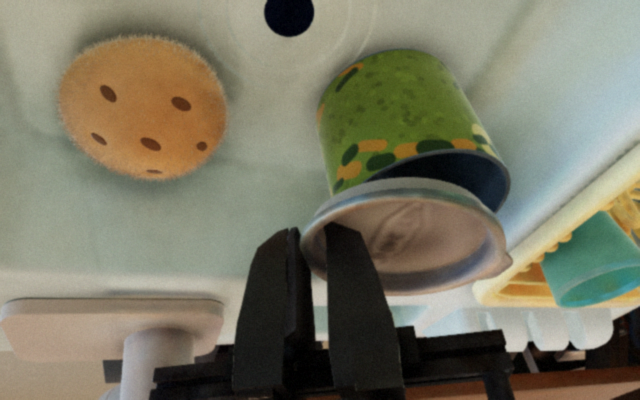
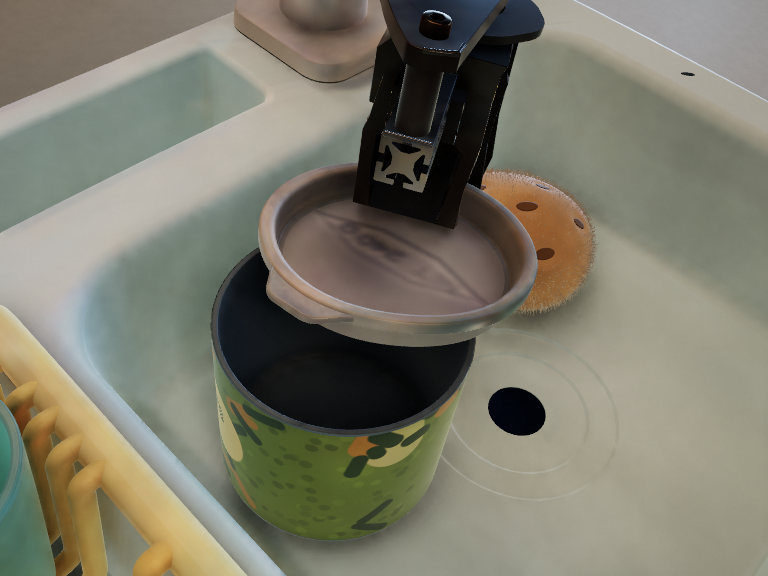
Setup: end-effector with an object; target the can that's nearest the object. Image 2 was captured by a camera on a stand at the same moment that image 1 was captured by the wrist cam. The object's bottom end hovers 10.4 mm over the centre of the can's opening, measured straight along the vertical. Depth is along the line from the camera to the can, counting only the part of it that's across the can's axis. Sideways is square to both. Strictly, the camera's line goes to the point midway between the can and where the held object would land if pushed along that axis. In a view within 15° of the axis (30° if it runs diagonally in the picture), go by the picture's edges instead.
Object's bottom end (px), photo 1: (399, 231)
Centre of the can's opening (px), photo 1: (423, 211)
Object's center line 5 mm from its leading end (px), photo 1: (400, 244)
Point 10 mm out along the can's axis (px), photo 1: (431, 234)
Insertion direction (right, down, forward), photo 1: [-0.15, -0.78, 0.61]
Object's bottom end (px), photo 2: (393, 264)
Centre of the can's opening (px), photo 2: (345, 319)
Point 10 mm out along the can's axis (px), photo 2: (348, 292)
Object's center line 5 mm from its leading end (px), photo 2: (396, 247)
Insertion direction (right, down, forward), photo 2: [-0.11, 0.65, 0.75]
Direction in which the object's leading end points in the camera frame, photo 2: [-0.16, 0.78, 0.61]
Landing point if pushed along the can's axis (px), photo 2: (388, 293)
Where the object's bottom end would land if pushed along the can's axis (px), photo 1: (391, 207)
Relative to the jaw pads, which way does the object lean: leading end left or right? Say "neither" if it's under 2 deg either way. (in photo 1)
Right
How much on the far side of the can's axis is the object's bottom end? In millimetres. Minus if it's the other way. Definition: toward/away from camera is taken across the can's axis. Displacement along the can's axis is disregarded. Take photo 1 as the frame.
-9
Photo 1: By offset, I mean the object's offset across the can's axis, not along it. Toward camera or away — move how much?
9 mm away from the camera.
